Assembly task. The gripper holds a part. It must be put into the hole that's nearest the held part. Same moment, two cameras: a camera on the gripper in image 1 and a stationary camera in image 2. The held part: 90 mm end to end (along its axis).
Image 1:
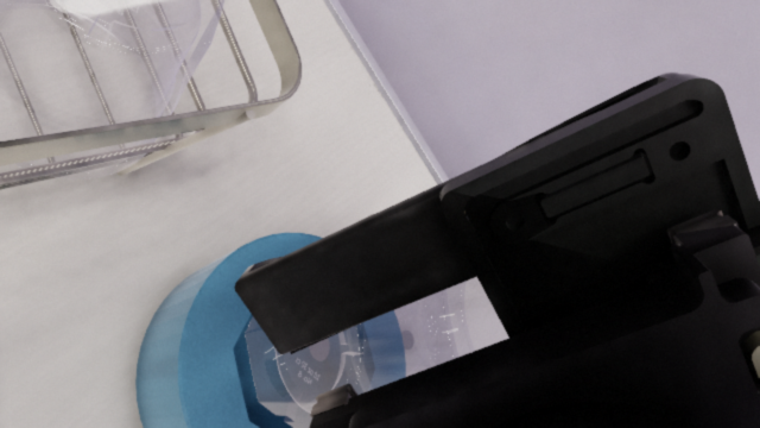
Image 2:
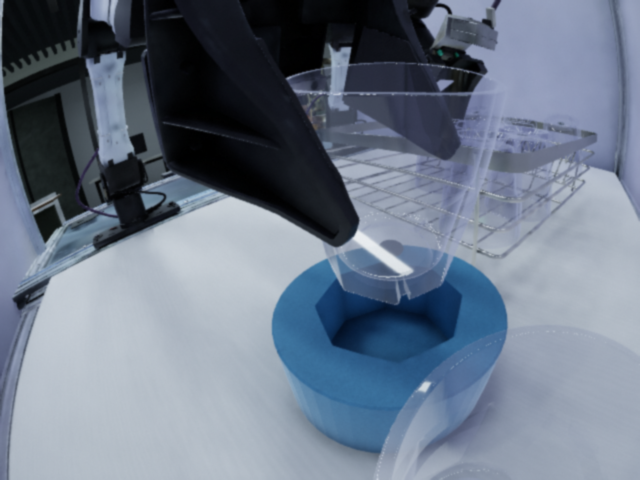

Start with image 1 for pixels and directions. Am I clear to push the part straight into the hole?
Not yet. Tilt the part's back end 13.5° towards the camera, pivoting on its leading end. Move the part 5.4 mm down in the image and 15.2 mm away from the camera. Then guide it straight in.
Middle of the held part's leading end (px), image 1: (305, 347)
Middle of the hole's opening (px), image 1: (311, 359)
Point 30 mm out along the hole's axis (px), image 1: (350, 352)
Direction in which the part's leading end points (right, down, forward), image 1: [-0.81, 0.26, 0.52]
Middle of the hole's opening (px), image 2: (389, 302)
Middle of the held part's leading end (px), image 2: (388, 254)
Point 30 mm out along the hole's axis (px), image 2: (389, 251)
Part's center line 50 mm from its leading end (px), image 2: (391, 167)
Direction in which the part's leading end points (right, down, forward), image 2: [0.12, 0.75, 0.65]
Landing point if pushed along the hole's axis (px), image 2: (389, 283)
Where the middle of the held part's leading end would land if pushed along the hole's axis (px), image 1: (281, 352)

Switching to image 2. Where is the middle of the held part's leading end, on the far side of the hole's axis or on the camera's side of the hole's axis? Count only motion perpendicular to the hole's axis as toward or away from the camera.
Far side

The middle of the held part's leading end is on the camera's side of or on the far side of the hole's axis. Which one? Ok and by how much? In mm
Far side, 16.1 mm
